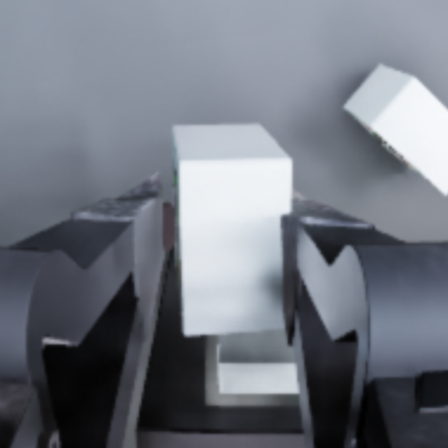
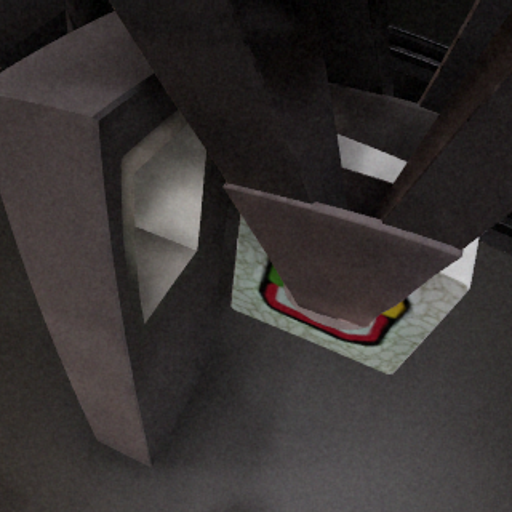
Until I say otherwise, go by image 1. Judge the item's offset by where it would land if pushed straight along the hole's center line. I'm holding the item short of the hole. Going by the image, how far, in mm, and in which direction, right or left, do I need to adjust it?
10.3 mm, right
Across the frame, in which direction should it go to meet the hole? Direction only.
right
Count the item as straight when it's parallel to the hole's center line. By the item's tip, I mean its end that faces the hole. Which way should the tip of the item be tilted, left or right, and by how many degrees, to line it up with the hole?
Left, 2 degrees
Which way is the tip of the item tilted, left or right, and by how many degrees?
Right, 2 degrees
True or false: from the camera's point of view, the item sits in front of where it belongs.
False
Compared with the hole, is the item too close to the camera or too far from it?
Too far
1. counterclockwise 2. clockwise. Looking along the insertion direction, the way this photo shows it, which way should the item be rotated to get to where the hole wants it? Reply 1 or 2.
2
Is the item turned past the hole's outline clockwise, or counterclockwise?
counterclockwise
